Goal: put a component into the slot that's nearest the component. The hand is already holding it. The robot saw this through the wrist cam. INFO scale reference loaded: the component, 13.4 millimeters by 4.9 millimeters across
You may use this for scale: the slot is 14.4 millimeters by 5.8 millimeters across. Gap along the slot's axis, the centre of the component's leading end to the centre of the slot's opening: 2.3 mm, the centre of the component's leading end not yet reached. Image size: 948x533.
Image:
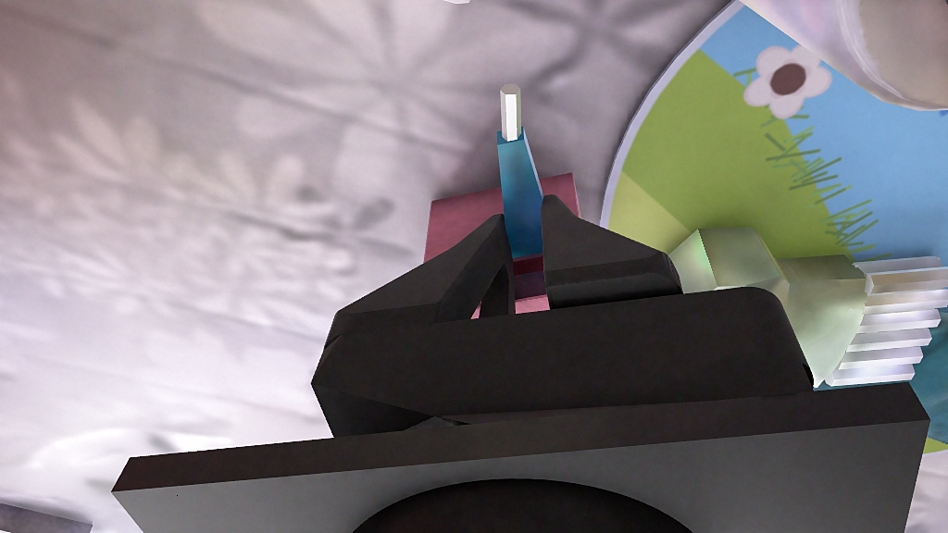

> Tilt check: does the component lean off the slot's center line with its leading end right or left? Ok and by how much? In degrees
Left, 3°
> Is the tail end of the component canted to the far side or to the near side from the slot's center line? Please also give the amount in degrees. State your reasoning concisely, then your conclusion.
If it were straight, the component would be seen about 52° from end-on
It's seen about 42° from end-on
Its tail end leans 52 - 42 = 10° to the near side, so its leading end points to the far side
So: Near side, 10°
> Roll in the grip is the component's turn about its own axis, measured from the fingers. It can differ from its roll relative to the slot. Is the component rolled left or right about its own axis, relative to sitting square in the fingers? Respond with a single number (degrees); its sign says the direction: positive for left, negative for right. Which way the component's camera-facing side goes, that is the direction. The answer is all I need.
-1
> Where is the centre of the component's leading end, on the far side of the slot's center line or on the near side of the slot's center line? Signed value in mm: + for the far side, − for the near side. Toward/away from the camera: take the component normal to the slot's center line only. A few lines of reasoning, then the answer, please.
Leading end at [532, 249], slot at [536, 264]
Gap along the axis ≈ 2.3 mm
Pushed straight in, it lands at [534, 255]
Its miss has a component of 8.9 px to the far side
Scale that way ≈ 2.32 px/mm
Offset = 8.9 / 2.32 = 3.8 mm
So: 3.8
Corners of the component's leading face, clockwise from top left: [507, 245], [556, 239], [557, 253], [508, 258]
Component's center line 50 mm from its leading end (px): [505, 98]
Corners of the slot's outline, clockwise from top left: [509, 262], [561, 252], [563, 266], [510, 276]
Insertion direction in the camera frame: [0.25, 0.74, 0.62]
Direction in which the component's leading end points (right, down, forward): [0.18, 0.65, 0.74]
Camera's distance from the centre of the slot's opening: 19.5 cm
